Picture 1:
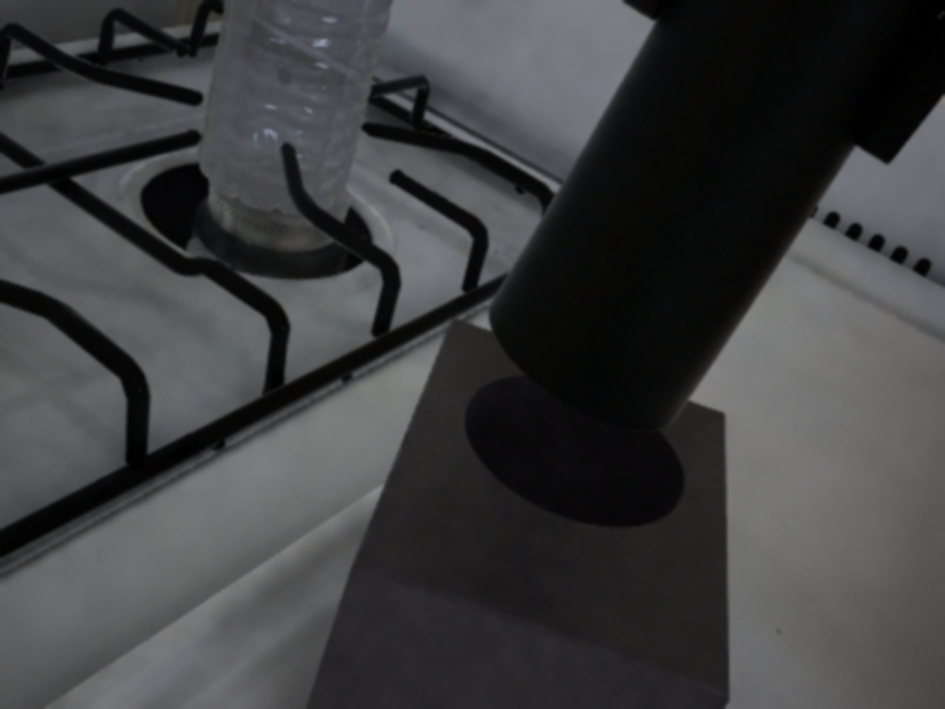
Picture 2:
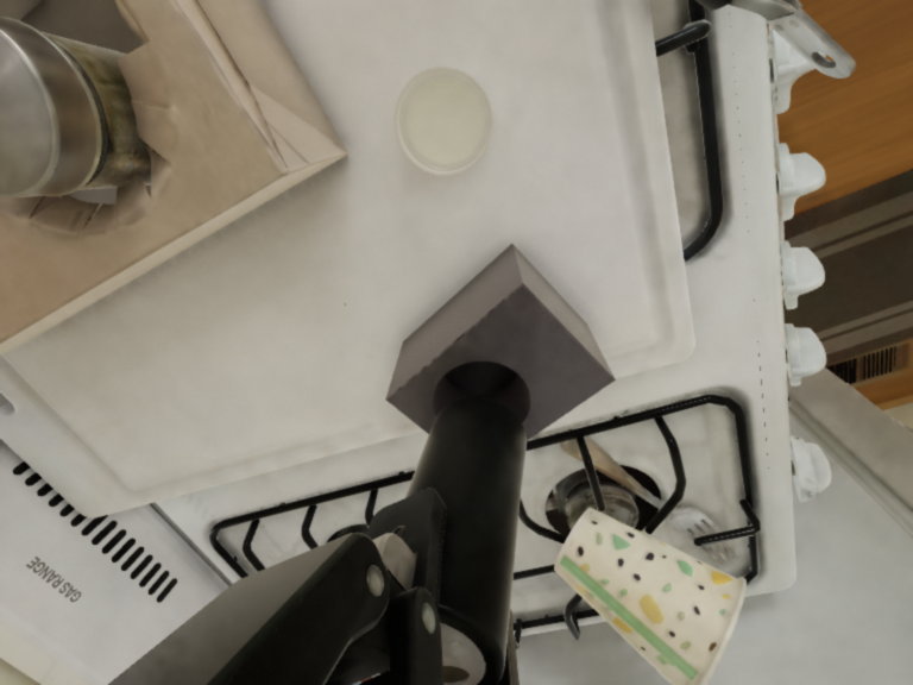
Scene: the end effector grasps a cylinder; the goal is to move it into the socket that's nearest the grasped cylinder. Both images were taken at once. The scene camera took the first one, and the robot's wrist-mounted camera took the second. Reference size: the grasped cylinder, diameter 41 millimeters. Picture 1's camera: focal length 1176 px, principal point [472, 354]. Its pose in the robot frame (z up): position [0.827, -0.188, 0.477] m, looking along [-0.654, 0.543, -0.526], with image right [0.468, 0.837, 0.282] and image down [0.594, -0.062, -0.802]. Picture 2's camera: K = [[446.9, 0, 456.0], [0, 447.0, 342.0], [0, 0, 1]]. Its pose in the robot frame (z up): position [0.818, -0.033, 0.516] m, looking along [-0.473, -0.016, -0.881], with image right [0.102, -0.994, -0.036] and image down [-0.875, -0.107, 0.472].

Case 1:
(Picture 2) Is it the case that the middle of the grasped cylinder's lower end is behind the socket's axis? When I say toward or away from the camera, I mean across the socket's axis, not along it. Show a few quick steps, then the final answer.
Picture 2: leading end at [478, 437], socket at [481, 403]
Picture 1: leading end at [582, 360], socket at [575, 445]
Let g be the gap along the axis, d the offset away from picture 2's camera, and s the offset to the right in picture 2
s ≈ -1.4 mm
In picture 2 it looks 14.6 mm out along the axis: 0.59 g + 0.81 d = 14.6
In picture 1 it looks 15.4 mm out along the axis: 0.83 g + 0.32 d - 0.46 s = 15.4
Solving: g = 15.1 mm, d = 7.1 mm
So: Yes
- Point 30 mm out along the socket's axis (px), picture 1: [630, 317]
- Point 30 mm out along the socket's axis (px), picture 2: [482, 448]
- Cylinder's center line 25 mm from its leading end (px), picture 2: [469, 476]
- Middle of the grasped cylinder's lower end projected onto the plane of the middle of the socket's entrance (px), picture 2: [478, 415]
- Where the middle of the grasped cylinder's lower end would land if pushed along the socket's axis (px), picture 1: [557, 421]
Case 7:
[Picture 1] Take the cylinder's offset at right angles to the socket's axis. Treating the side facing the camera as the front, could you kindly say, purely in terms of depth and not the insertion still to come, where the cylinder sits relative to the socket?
Behind it
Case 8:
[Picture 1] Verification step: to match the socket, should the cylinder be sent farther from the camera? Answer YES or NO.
NO
